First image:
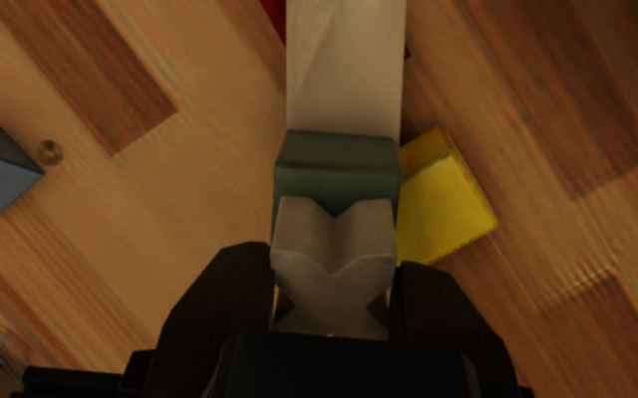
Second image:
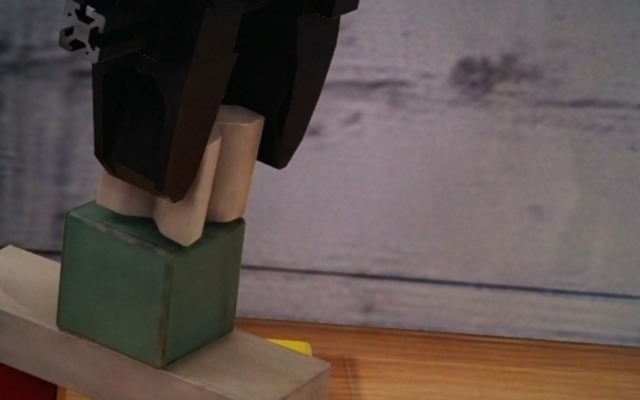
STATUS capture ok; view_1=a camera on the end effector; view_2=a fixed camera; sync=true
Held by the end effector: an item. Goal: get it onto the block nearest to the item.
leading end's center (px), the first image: [334, 244]
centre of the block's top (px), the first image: [333, 227]
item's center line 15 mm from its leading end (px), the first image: [332, 280]
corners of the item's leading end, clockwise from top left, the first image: [280, 193], [391, 198], [384, 292], [280, 287]
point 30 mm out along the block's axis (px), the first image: [331, 288]
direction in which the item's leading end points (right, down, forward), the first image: [0.04, -0.44, 0.90]
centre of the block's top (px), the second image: [156, 213]
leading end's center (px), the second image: [171, 209]
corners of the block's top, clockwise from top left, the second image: [62, 210], [142, 176], [249, 217], [171, 253]
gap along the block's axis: 2.1 mm
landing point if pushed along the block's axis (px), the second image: [170, 217]
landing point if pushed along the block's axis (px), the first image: [334, 241]
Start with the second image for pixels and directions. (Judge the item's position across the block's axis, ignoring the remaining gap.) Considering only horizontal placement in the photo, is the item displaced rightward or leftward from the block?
It's displaced rightward.
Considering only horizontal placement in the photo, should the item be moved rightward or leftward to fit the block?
It should be moved leftward.
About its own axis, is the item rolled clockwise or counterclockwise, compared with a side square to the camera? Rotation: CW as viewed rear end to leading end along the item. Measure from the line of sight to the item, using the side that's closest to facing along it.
clockwise
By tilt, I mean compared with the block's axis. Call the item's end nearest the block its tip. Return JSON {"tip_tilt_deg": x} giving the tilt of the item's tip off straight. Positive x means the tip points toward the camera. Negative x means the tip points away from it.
{"tip_tilt_deg": -4}
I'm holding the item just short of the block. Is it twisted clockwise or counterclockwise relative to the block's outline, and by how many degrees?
Counterclockwise, 3 degrees.
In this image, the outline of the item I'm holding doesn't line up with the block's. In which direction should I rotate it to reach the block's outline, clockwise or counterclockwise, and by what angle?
Clockwise, 3°.
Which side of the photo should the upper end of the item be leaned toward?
The left.
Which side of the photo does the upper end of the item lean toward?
The right.
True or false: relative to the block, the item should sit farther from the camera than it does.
True
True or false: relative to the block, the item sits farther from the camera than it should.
False
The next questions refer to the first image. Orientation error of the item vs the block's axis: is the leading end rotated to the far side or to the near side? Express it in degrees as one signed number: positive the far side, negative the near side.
-6
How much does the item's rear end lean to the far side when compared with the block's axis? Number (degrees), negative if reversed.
6
